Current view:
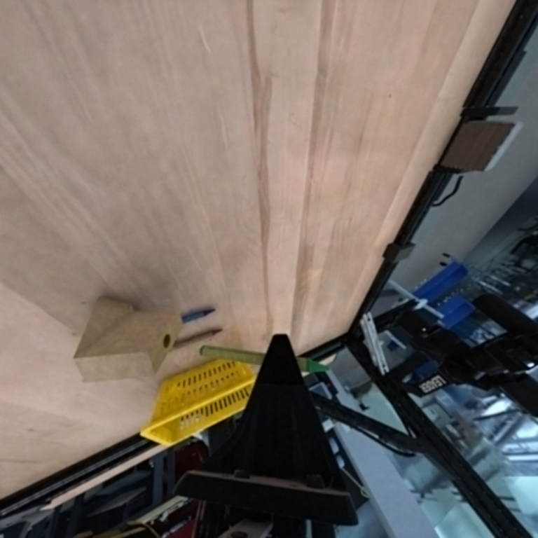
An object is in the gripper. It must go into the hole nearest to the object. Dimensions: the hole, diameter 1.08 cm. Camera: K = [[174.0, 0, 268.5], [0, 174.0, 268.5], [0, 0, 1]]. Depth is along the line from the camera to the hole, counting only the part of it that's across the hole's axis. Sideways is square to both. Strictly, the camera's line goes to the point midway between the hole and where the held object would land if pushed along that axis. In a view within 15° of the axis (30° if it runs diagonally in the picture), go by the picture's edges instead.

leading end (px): (202, 350)
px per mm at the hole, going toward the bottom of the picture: 1.4
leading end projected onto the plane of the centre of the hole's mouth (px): (162, 354)

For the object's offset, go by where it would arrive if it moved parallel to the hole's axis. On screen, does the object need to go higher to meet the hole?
Yes

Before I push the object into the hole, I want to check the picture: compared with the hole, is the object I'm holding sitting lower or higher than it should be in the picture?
lower

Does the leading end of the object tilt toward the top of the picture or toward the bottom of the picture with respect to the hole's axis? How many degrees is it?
up, 10 degrees

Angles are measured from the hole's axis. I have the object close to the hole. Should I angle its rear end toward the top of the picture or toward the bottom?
Top
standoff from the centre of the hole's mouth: 29 mm

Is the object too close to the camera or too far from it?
Too close

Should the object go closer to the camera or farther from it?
Farther
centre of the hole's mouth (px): (167, 340)
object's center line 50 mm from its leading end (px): (264, 359)
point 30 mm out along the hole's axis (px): (205, 337)

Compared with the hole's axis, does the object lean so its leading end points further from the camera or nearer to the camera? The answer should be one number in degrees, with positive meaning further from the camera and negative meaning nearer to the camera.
19

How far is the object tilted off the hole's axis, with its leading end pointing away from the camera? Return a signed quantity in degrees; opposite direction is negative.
19
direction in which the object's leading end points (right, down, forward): [-0.96, 0.02, 0.29]
